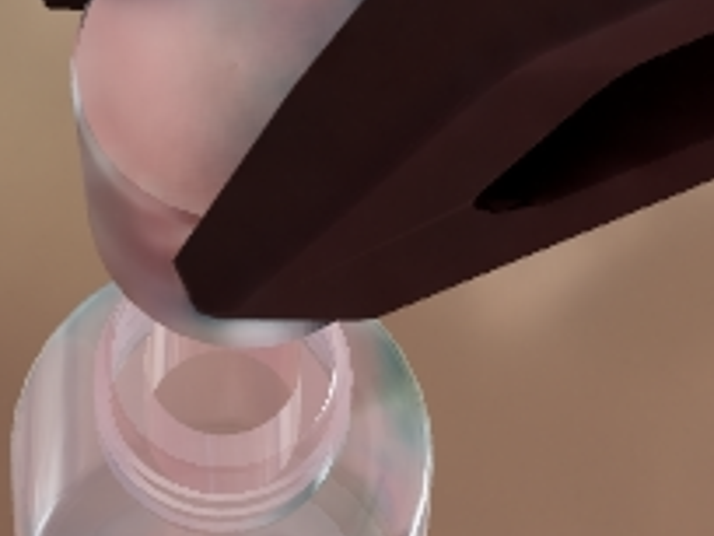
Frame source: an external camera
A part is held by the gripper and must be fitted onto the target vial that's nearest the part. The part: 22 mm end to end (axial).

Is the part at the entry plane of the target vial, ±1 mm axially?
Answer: No
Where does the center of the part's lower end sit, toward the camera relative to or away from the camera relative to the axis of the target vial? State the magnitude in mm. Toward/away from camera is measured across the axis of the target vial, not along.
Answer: 3.1 mm away
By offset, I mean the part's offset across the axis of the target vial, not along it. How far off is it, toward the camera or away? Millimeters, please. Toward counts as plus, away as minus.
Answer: -3.1 mm
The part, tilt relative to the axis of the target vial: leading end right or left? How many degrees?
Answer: 1.4° right
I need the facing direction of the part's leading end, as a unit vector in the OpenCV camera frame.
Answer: [-0.01, 0.26, 0.97]
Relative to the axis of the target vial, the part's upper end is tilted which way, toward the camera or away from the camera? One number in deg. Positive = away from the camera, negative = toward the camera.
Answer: -0.3
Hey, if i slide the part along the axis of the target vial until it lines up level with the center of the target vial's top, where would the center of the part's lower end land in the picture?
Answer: (243, 306)
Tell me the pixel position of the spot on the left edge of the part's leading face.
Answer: (86, 193)
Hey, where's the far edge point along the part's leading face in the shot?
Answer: (248, 43)
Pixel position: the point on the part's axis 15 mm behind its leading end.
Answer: (240, 106)
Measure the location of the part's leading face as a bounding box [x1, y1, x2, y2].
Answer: [87, 45, 403, 347]
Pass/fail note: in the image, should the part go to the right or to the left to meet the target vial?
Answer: To the left
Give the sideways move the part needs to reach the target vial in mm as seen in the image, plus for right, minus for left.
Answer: -1.0 mm
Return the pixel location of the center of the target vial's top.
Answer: (223, 360)
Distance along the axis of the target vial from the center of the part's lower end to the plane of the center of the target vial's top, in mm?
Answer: 19.4 mm
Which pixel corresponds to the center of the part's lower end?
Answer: (245, 195)
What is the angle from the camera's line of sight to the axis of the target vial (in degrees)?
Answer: 16.9
